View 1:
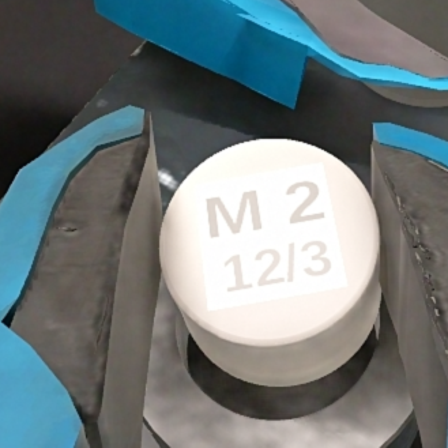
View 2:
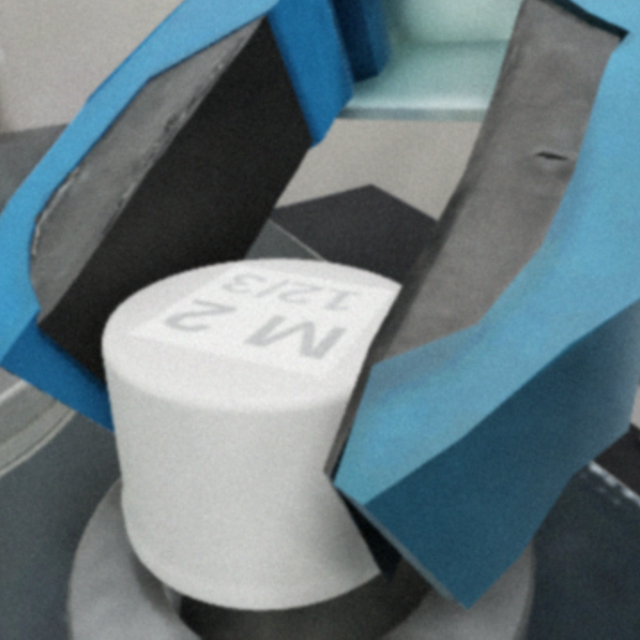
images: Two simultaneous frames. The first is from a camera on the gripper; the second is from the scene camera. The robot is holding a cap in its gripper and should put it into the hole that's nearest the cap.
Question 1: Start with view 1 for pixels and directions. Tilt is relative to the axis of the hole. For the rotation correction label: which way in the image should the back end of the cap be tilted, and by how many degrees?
Right, 2.1°

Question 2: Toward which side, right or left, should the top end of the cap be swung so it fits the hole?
right

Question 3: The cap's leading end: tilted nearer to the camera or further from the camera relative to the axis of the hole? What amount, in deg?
further, 6.6°

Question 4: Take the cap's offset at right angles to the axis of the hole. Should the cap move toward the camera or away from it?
toward
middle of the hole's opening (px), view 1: x=277, y=316
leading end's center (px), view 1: x=280, y=283
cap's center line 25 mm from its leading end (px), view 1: x=268, y=237
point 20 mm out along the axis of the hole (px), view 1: x=269, y=274
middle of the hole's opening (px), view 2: x=304, y=520
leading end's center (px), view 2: x=279, y=482
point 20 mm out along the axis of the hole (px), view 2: x=291, y=420
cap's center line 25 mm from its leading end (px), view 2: x=273, y=325
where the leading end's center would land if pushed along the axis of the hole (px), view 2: x=286, y=530
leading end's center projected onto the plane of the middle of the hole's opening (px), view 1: x=283, y=303

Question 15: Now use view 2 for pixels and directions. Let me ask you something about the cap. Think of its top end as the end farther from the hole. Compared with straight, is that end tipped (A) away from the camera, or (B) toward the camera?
A

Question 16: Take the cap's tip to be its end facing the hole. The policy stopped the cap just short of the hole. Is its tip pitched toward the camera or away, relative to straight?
Its tip is pitched toward the camera.
